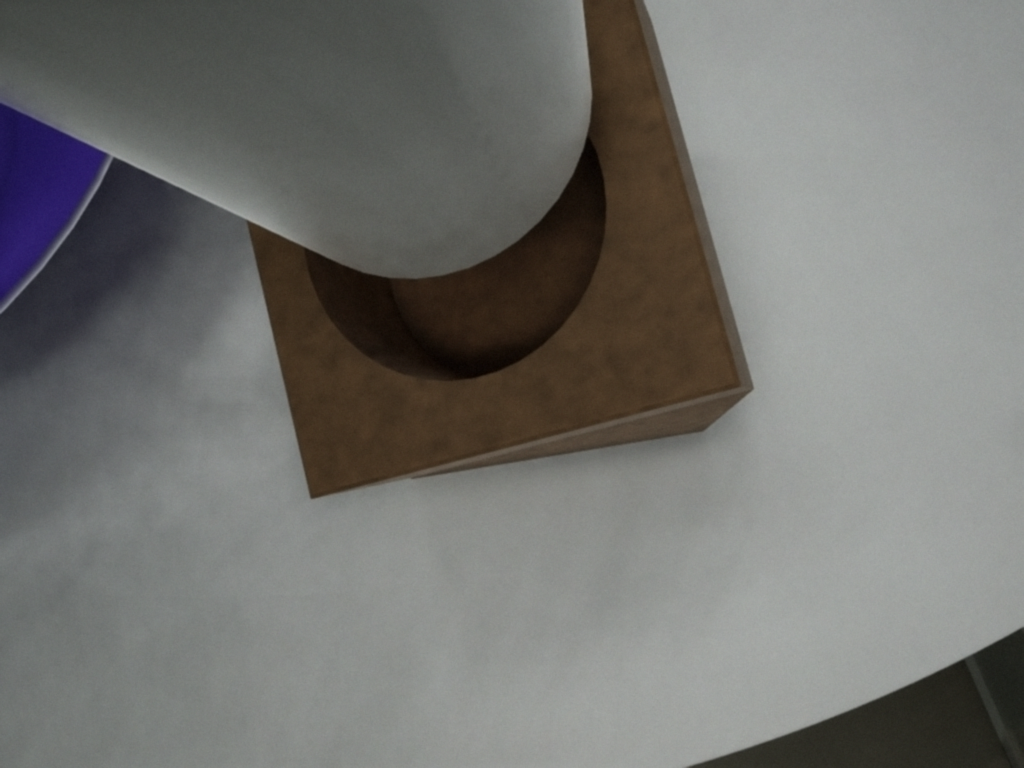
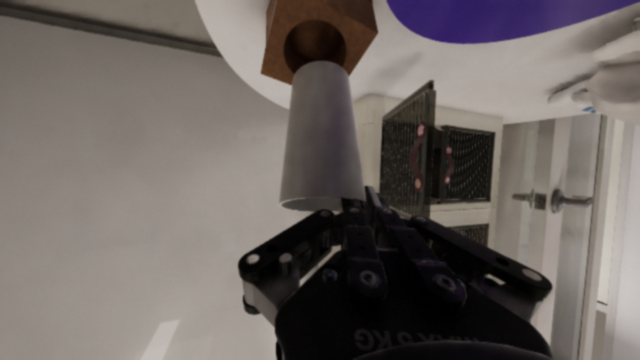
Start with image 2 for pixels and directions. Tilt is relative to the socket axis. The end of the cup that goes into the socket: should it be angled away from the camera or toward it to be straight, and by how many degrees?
Away from the camera, 9°
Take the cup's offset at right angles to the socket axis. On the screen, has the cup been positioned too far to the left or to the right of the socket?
It has been positioned too far to the right.
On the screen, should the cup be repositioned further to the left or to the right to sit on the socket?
It should be repositioned further to the left.
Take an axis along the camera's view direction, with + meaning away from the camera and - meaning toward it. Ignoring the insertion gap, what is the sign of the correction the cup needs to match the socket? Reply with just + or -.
-
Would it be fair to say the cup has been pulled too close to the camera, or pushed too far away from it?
pushed
